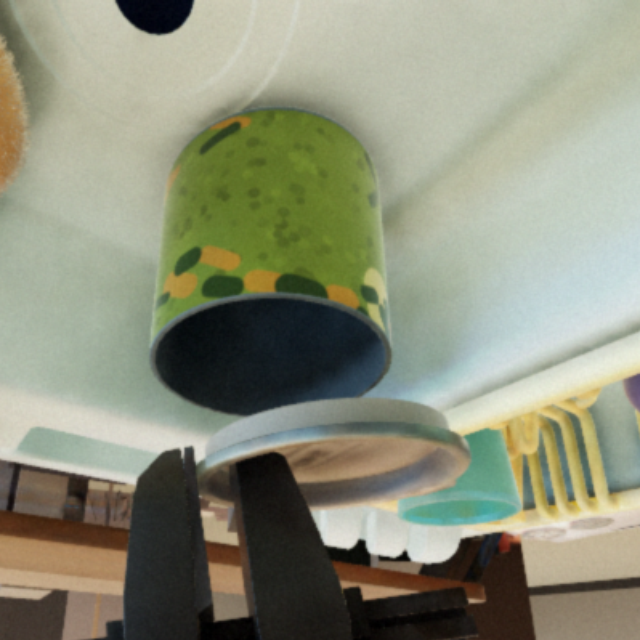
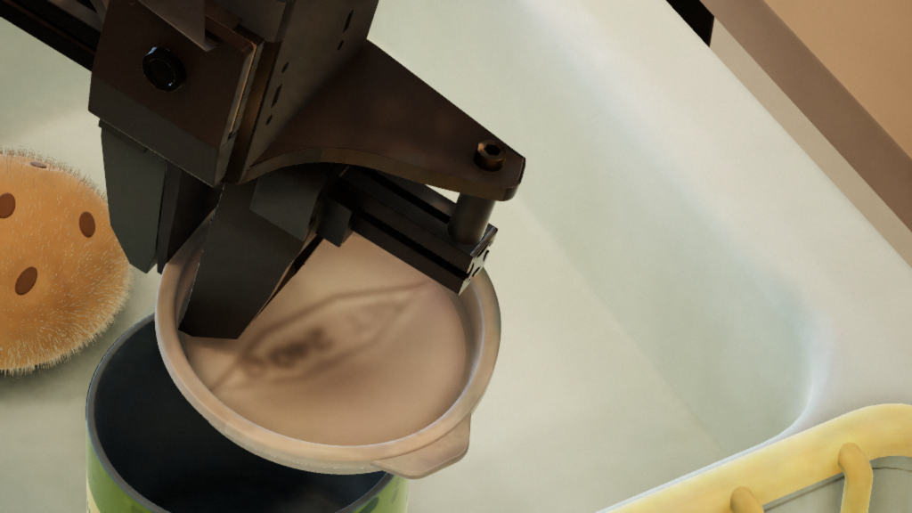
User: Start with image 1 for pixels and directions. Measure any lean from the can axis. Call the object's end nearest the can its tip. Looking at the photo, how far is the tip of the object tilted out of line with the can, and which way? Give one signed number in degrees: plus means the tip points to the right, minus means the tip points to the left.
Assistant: -5°
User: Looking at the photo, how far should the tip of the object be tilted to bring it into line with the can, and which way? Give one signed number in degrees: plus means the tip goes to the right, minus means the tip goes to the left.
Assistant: 5°
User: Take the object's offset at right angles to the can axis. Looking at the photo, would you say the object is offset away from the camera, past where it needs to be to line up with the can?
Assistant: No
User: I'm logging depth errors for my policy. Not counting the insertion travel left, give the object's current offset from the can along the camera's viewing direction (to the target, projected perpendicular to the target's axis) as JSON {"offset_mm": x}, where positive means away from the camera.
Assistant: {"offset_mm": -1.1}
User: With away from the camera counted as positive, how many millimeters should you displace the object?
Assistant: 1.1 mm
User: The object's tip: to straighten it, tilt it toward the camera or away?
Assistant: Away, by 3°.
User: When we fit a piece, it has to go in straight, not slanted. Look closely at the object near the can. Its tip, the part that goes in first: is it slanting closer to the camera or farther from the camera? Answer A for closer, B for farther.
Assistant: A
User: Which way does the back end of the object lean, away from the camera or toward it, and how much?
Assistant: Away from the camera, 3 degrees.
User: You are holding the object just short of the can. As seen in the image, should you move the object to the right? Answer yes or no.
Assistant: No
